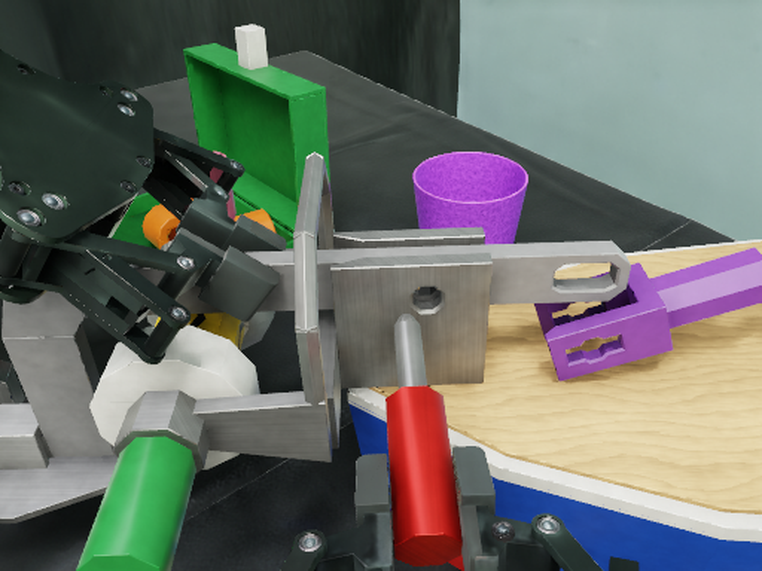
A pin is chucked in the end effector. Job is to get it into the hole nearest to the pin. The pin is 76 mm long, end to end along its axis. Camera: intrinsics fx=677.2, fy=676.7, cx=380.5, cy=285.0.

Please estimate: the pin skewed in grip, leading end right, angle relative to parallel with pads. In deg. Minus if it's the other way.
-1
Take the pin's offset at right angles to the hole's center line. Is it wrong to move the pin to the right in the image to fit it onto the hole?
No
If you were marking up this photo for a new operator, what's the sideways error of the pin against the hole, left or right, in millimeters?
Left, 7.4 mm
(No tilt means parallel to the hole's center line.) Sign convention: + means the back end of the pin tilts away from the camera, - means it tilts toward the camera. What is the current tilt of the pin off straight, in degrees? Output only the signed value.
+8
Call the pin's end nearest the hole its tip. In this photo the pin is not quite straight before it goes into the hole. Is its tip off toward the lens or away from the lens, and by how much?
Toward the lens, 8°
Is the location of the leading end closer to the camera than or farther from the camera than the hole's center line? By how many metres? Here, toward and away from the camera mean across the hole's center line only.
farther, 0.0026 m
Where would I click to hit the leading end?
(406, 317)
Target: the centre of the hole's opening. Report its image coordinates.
(427, 299)
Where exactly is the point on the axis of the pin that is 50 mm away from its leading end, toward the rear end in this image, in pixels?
(419, 455)
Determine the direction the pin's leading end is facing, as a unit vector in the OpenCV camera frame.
[-0.04, -0.69, 0.73]
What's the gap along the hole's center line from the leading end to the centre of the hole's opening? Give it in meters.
0.0048 m
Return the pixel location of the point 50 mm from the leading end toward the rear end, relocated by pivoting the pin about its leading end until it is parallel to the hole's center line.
(414, 439)
